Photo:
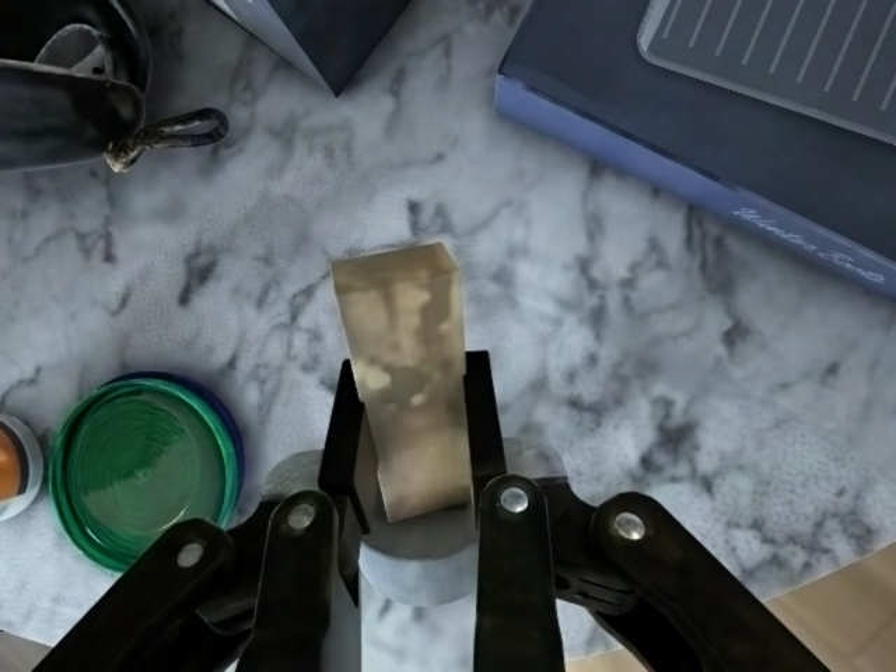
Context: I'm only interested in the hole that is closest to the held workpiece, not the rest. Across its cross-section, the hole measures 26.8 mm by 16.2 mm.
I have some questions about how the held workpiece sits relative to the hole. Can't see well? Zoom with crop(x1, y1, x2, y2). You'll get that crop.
crop(190, 50, 670, 530)
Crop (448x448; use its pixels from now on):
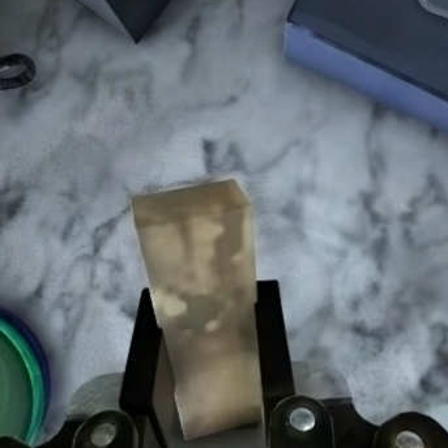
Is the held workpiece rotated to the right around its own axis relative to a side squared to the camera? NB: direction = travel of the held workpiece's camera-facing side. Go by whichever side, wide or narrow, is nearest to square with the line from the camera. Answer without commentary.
yes
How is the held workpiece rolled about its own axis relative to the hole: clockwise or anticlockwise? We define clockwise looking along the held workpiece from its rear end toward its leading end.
anticlockwise
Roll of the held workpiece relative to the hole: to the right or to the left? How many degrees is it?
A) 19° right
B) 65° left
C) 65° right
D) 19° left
A
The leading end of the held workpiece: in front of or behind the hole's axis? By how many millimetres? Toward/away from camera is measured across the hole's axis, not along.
in front, 2.9 mm
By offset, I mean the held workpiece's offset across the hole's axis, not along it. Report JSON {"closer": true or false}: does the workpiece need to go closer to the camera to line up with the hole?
{"closer": false}
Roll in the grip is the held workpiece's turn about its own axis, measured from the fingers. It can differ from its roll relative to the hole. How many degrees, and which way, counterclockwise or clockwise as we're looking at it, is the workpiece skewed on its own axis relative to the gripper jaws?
14 degrees counterclockwise
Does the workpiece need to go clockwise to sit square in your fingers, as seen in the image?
Yes
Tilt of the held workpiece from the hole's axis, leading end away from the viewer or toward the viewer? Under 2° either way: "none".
away
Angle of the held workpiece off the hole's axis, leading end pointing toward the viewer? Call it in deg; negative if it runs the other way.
-5
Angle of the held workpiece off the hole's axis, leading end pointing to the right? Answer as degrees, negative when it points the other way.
-1
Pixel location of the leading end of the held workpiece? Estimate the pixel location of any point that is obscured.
[220, 411]
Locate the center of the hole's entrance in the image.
[218, 408]
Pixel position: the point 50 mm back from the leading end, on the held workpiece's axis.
[201, 289]
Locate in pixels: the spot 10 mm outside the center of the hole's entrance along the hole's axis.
[214, 386]
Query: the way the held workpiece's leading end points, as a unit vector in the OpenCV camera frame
[0.07, 0.81, 0.59]
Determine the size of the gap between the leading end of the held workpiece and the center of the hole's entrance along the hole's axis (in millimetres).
1.8 mm
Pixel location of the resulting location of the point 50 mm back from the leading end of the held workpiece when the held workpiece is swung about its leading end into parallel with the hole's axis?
[198, 279]
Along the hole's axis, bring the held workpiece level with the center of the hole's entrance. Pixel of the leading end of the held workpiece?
[221, 415]
